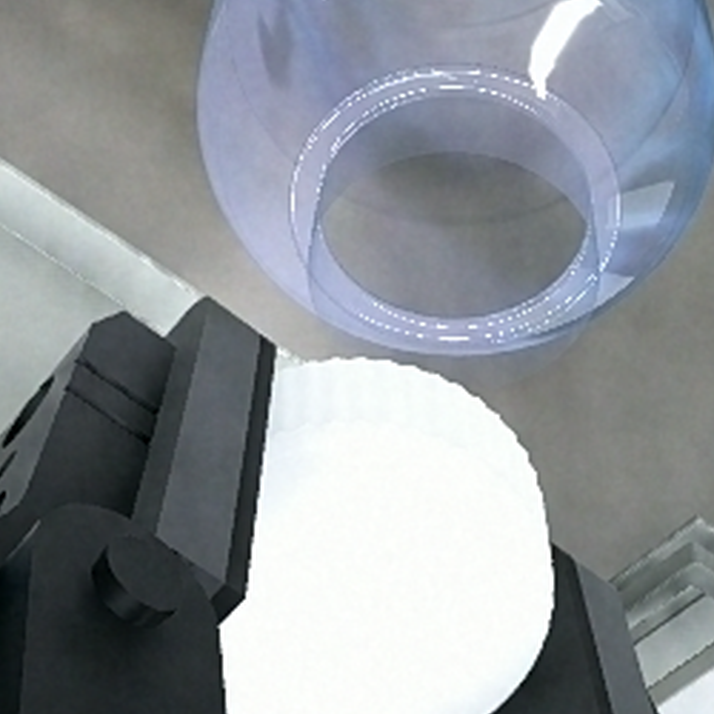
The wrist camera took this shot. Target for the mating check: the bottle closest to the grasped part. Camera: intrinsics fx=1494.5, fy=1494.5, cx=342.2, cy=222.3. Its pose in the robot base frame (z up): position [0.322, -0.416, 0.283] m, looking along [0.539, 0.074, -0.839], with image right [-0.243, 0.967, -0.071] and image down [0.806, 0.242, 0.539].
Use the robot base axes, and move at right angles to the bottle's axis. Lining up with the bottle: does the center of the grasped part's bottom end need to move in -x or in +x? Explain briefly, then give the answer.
Move right ≈ 7.2 mm, along [-0.22, 0.98, 0.00]
Move away from the camera ≈ -14.2 mm, along [0.98, 0.22, 0.00]
x: 7.2 × -0.22 + -14.2 × 0.98 = -15.5 mm
Answer: -x
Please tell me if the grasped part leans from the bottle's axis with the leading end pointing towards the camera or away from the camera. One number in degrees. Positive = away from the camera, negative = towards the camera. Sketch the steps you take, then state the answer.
Leading end at [352, 525]
10 mm back along its center line: [352, 598]
If it were straight, that would be at [344, 617]
The difference has a component of 17.0 px towards the camera
At about 9.08 px/mm, that's 17.0 / 9.08 = 1.9 mm
Its tail end leans asin(1.9 / 10) = 11° that way, so its leading end points away from the camera
Answer: 11
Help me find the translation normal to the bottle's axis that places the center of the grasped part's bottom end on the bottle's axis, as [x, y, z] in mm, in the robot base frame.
[-15.4, 3.9, 0.0]
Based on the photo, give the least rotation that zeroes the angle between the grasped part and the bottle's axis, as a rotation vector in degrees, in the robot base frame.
[1, 11, 0]
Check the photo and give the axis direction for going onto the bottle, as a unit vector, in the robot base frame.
[0.00, 0.00, -1.00]
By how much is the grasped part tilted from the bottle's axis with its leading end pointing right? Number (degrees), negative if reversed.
-3
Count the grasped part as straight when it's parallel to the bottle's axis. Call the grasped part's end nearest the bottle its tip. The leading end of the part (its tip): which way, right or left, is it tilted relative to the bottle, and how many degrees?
Left, 3°
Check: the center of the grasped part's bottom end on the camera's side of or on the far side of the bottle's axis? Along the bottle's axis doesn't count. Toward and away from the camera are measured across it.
Far side
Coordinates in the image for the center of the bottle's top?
[453, 217]
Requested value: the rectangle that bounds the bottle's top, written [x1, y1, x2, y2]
[287, 68, 622, 349]
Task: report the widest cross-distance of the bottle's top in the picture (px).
335
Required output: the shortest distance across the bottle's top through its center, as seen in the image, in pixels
281
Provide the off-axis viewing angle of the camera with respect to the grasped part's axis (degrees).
33
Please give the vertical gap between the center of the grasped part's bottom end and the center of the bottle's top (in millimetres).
26.2
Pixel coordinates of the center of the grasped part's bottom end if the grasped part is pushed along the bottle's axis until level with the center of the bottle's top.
[370, 335]
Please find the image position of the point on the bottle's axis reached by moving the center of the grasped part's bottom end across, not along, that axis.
[450, 398]
